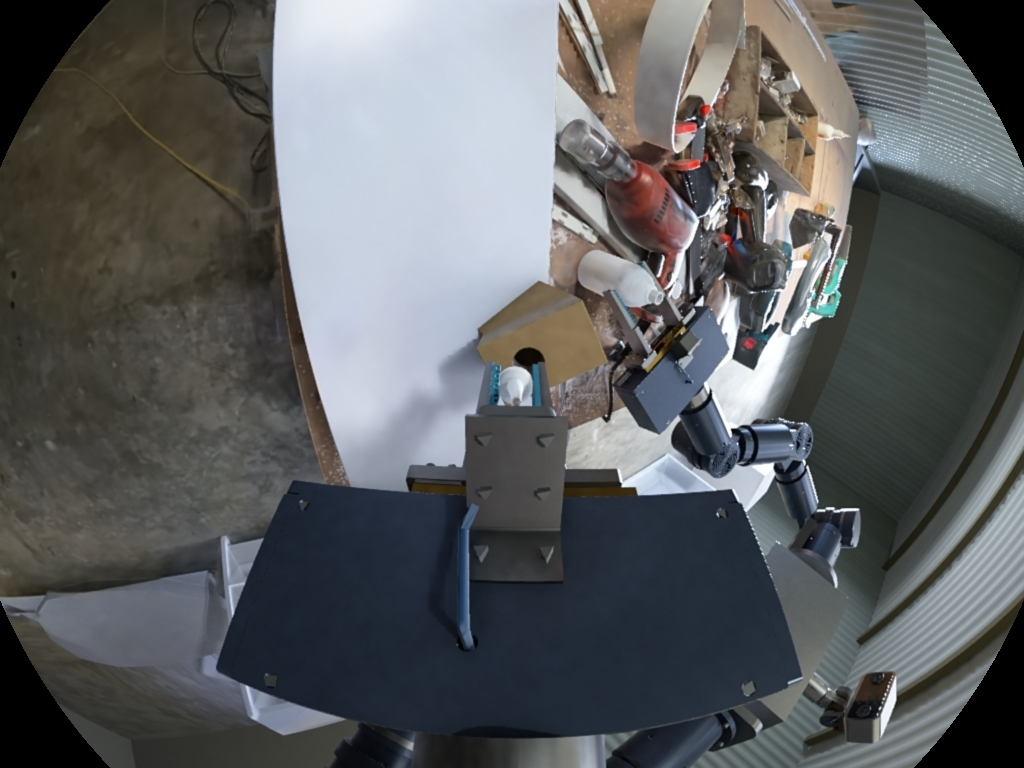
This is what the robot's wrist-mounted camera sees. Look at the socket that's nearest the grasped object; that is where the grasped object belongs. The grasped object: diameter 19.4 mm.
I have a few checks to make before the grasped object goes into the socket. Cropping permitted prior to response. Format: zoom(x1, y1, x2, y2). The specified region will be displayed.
zoom(440, 290, 620, 470)
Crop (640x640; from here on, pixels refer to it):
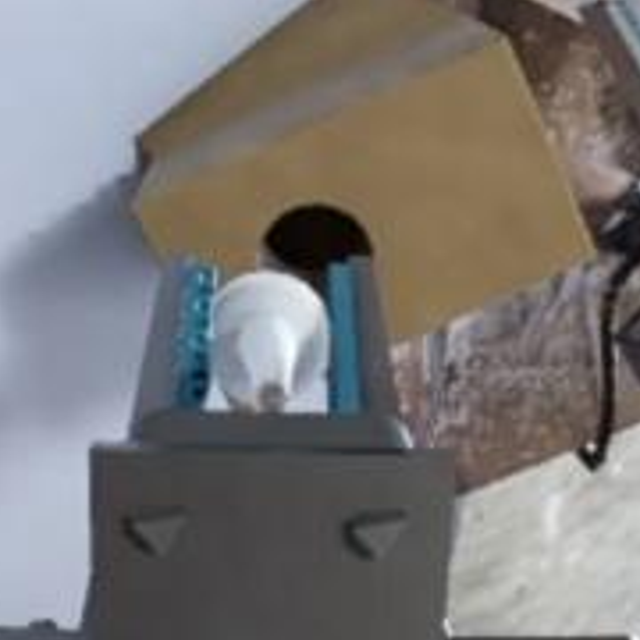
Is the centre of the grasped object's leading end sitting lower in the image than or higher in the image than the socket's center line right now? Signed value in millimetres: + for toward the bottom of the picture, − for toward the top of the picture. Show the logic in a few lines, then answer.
Leading end at (266, 333), socket at (315, 260)
Gap along the axis ≈ 33.1 mm
Pushed straight in, it lands at (267, 278)
Its miss has a component of 18.3 px toward the bottom of the picture
Scale that way ≈ 5.41 px/mm
Offset = 18.3 / 5.41 = 3.4 mm
So: 3.4
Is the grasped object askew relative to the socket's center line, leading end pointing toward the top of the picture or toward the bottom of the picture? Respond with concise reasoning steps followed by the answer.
Leading end at (266, 333)
50 mm back along its center line: (270, 374)
If it were straight, that would be at (263, 455)
The difference has a component of 78.7 px toward the top of the picture
At about 7.77 px/mm, that's 78.7 / 7.77 = 10.1 mm
Its tail end leans asin(10.1 / 50) = 12° that way, so its leading end points toward the bottom of the picture
So: down
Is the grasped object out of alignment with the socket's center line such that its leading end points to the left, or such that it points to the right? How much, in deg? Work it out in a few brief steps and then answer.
Leading end at (266, 333)
50 mm back along its center line: (270, 374)
If it were straight, that would be at (263, 455)
The difference has a component of 6.5 px to the right
At about 8.31 px/mm, that's 6.5 / 8.31 = 0.8 mm
Its tail end leans asin(0.8 / 50) = 1° that way, so its leading end points to the left
So: left, 1°
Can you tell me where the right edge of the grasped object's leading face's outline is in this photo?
(328, 333)
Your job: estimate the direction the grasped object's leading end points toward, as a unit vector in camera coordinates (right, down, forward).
[0.00, -0.10, 1.00]
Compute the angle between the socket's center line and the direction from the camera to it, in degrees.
14°
